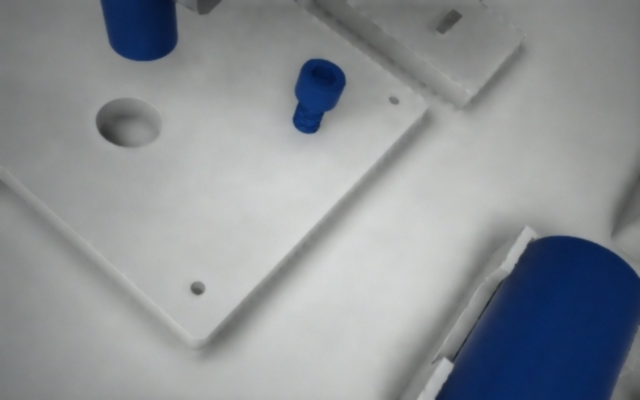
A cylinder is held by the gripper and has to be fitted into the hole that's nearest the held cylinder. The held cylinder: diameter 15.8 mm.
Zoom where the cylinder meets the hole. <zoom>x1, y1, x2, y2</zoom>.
<zoom>20, 0, 280, 260</zoom>
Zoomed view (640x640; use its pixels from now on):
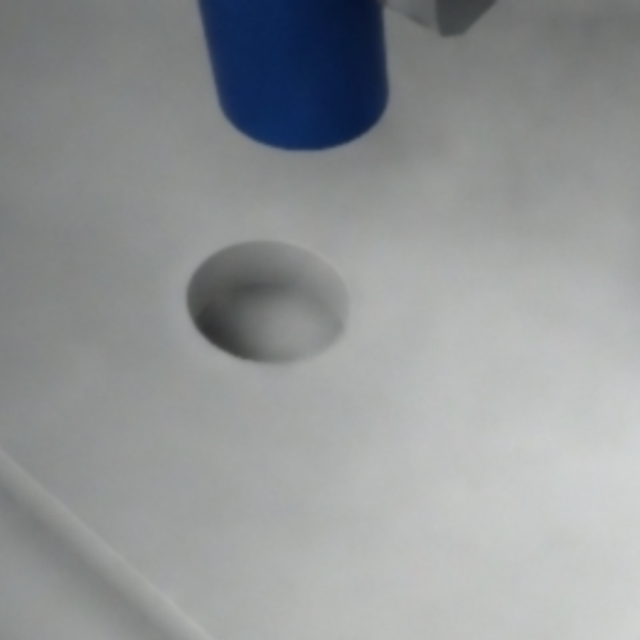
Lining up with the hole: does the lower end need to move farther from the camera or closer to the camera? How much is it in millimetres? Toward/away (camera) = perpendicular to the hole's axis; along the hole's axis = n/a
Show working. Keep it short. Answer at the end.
Lower end at [304, 94], hole at [270, 299]
Gap along the axis ≈ 25.5 mm
Pushed straight in, it lands at [300, 266]
Its miss has a component of 34.1 px farther from the camera
Scale that way ≈ 7.12 px/mm
Offset = 34.1 / 7.12 = 4.8 mm
Answer: closer, 4.8 mm
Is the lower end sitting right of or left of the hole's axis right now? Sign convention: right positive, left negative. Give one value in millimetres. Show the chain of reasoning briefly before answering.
Lower end at [304, 94], hole at [270, 299]
Gap along the axis ≈ 25.5 mm
Pushed straight in, it lands at [300, 266]
Its miss has a component of 30.5 px right
Scale that way ≈ 9.58 px/mm
Offset = 30.5 / 9.58 = 3.2 mm
Answer: +3.2
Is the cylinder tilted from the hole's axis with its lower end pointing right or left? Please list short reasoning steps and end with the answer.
Lower end at [304, 94]
10 mm back along its center line: [293, 11]
If it were straight, that would be at [306, 11]
The difference has a component of 13.5 px left
At about 11.65 px/mm, that's 13.5 / 11.65 = 1.2 mm
Its upper end leans asin(1.2 / 10) = 7° that way, so its lower end points right
Answer: right
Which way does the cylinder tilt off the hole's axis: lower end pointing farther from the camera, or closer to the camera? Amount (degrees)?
0 degrees
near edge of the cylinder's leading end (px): [304, 155]
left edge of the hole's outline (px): [187, 295]
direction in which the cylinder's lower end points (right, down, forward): [-0.15, 0.51, 0.84]
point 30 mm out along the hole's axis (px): [269, 91]
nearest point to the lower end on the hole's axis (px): [269, 127]
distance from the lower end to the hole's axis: 5.7 mm
